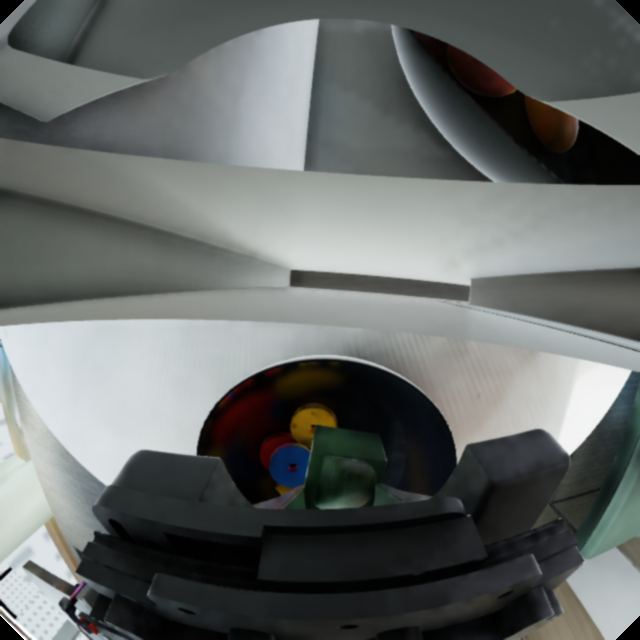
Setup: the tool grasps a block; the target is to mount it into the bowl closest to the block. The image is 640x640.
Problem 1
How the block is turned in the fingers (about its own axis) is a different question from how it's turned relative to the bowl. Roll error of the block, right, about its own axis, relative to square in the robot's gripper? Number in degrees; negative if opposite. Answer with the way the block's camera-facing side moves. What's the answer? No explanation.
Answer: 13
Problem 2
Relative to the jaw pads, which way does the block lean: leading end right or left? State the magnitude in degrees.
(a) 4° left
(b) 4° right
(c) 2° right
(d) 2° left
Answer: c
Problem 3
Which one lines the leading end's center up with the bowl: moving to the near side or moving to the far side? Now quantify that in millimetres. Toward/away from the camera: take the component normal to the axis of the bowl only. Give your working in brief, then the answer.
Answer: Leading end at (341, 456), bowl at (324, 488)
Gap along the axis ≈ 2.6 mm
Pushed straight in, it lands at (341, 454)
Its miss has a component of 34.1 px to the near side
Scale that way ≈ 1.28 px/mm
Offset = 34.1 / 1.28 = 26.6 mm
Answer: 26.6 mm to the far side
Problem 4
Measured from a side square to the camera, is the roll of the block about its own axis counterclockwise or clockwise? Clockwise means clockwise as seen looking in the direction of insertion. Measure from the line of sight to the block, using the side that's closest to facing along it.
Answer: Clockwise
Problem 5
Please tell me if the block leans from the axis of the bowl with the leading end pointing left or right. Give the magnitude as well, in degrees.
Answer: 0°
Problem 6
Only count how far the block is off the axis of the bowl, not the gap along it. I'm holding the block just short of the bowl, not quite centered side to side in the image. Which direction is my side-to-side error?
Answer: Rightward.
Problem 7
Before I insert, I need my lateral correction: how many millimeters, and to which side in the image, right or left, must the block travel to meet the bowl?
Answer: 9.8 mm, left
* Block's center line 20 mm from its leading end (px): (342, 476)
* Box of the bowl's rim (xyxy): [198, 362, 453, 564]
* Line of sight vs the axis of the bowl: 39°
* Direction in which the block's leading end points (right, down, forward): [0.05, -0.10, 0.99]
